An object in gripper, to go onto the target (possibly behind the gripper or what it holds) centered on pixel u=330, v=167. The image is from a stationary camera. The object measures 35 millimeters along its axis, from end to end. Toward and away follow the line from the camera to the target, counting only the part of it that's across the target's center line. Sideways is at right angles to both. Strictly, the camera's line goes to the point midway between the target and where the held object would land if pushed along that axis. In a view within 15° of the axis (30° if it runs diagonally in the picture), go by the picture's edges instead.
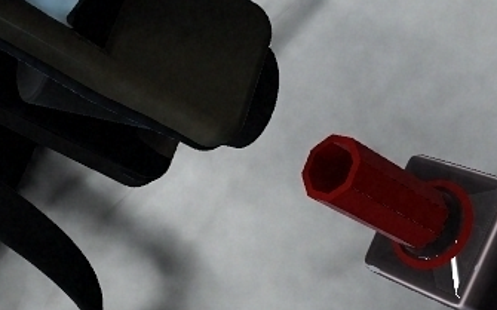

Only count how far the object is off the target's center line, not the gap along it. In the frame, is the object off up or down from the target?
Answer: up
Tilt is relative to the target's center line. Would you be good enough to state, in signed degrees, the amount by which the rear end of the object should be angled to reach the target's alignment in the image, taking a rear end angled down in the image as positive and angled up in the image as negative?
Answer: -13°
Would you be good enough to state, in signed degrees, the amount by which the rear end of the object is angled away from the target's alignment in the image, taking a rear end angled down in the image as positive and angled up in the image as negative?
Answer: +13°
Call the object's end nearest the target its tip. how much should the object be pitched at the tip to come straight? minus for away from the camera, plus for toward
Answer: -6°
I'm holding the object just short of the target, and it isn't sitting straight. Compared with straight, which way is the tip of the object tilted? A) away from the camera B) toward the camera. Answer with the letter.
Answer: B
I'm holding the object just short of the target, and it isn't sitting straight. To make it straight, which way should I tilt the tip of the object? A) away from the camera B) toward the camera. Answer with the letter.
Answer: A
